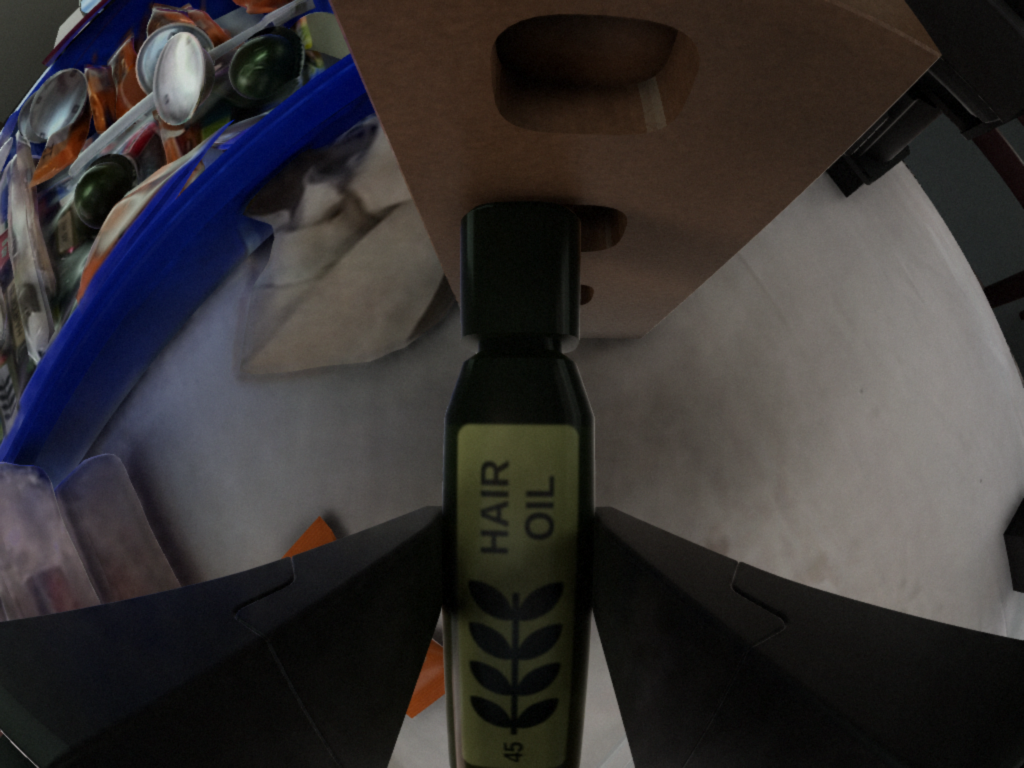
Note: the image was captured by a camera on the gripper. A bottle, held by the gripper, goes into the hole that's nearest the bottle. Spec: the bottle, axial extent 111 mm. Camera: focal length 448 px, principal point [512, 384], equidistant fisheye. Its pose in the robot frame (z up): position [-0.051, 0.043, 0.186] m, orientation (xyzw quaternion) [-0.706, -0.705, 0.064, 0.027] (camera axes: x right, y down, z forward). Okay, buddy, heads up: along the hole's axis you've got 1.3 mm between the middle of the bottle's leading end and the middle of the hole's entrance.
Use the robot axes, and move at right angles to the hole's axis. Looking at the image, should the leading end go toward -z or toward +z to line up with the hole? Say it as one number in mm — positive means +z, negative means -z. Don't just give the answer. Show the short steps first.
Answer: Move to the right ≈ 8.7 mm, along [0.00, 1.00, 0.02]
Move further from the camera ≈ 6.4 mm, along [0.00, 0.02, -1.00]
z: 8.7 × 0.02 + 6.4 × -1.0 = -6.2 mm
=> -6.2
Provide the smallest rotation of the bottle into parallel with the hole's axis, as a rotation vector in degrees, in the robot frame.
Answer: [0, -1, 0]
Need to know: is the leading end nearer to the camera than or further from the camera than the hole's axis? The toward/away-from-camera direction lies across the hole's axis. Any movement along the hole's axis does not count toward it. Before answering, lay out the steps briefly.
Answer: Leading end at [521, 222], hole at [564, 230]
Gap along the axis ≈ 1.3 mm
Pushed straight in, it lands at [521, 216]
Its miss has a component of 14.4 px nearer to the camera
Scale that way ≈ 2.25 px/mm
Offset = 14.4 / 2.25 = 6.4 mm
=> nearer
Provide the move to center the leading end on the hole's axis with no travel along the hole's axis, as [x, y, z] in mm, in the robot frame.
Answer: [0.0, 8.9, -6.2]
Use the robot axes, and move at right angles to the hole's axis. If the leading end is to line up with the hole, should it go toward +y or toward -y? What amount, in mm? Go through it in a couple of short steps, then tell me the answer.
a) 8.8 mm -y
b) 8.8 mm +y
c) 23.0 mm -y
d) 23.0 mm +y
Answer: Move to the right ≈ 8.7 mm, along [0.00, 1.00, 0.02]
Move further from the camera ≈ 6.4 mm, along [0.00, 0.02, -1.00]
y: 8.7 × 1.0 + 6.4 × 0.02 = 8.8 mm
=> b
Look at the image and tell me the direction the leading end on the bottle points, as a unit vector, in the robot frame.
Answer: [-1.00, 0.01, 0.01]
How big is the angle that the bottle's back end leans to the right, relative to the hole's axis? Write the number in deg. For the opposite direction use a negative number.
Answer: 0
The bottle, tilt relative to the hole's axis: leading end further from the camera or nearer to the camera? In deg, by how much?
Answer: 0°
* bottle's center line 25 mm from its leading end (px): [520, 345]
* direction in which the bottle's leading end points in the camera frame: [0.01, -0.99, 0.12]
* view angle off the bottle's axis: 62°
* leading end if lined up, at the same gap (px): [564, 236]
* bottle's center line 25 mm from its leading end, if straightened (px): [521, 345]
